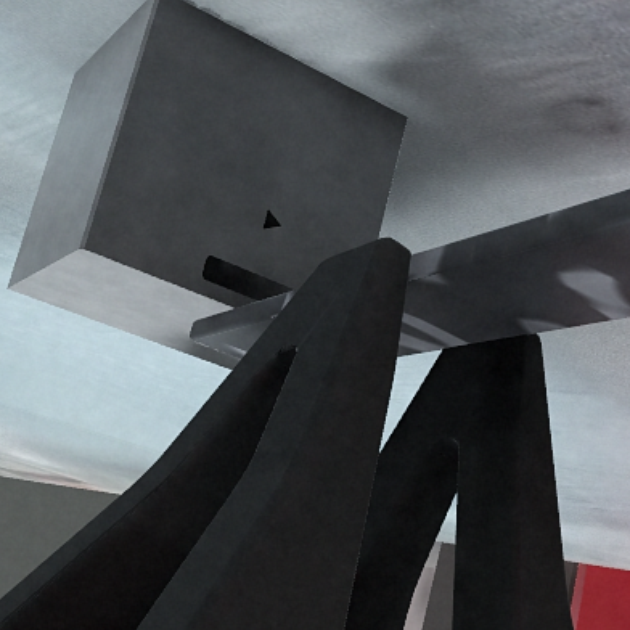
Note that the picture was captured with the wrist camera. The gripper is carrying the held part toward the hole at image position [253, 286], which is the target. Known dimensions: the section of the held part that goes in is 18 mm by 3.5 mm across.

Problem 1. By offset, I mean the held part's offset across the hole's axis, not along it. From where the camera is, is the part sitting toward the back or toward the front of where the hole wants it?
front

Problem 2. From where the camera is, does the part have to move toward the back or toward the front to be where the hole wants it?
back

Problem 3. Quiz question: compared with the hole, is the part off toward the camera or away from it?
Toward it

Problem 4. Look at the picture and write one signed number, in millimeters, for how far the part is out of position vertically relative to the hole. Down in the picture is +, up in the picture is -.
+9 mm

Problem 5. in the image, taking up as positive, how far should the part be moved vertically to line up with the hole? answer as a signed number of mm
+9 mm

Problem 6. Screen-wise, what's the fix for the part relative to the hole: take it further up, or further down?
Take it further up on the screen.

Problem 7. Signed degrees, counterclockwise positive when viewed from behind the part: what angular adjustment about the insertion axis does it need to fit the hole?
+1.6

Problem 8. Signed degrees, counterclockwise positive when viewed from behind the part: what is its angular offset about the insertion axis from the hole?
-1.6

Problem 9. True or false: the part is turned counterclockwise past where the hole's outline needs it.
False

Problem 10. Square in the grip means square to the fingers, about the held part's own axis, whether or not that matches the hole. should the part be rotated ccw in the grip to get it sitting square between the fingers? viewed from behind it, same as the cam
no
